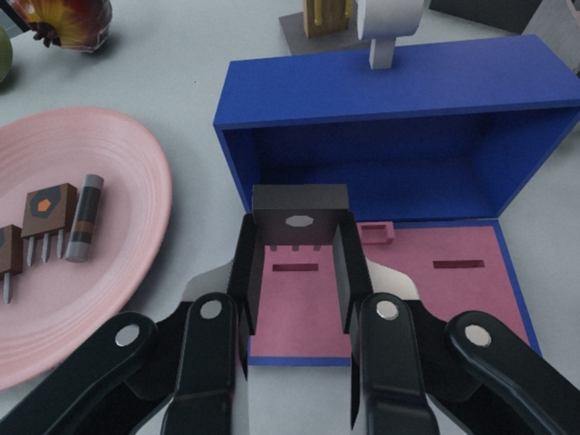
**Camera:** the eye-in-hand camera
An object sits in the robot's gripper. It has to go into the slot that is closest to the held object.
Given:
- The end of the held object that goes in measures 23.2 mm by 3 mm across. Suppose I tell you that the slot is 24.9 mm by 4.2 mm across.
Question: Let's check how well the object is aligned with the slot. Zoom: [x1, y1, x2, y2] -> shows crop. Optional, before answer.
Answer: [240, 170, 380, 310]
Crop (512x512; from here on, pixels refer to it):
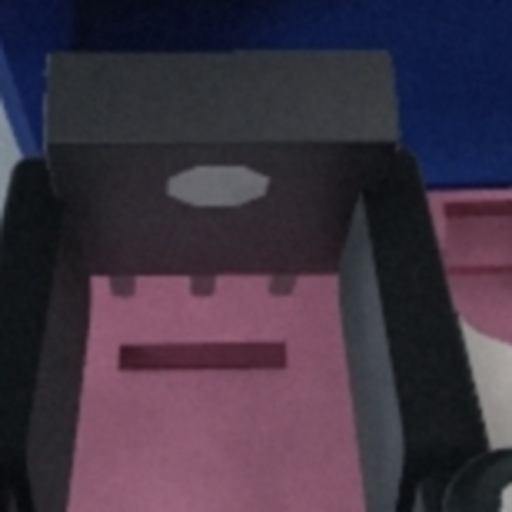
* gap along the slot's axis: 20.5 mm
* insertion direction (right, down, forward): [0.10, 0.42, 0.90]
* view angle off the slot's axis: 16°
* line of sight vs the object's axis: 18°
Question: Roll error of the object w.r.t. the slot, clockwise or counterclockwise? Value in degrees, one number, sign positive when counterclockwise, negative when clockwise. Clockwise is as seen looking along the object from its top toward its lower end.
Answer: 1
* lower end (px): [200, 293]
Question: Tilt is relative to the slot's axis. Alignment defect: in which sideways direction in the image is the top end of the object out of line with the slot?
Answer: Right
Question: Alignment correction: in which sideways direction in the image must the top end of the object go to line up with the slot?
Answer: Left
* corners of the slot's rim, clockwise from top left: [118, 343], [285, 340], [286, 368], [117, 371]
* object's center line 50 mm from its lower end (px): [219, 117]
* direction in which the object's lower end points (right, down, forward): [-0.02, 0.41, 0.91]
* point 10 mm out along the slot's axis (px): [195, 336]
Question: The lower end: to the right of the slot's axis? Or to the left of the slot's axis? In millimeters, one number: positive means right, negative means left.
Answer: 2.4
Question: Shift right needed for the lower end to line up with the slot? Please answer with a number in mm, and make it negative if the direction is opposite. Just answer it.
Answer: -2.4
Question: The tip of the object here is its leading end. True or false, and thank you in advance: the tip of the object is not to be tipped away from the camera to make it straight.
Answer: True
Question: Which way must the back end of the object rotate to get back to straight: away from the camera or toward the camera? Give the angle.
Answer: Away from the camera, 3°
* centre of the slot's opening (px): [201, 356]
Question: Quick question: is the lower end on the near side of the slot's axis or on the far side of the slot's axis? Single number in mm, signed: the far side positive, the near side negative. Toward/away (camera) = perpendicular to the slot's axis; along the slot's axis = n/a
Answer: 2.1
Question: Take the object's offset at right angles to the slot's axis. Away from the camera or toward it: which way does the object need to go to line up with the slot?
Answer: toward
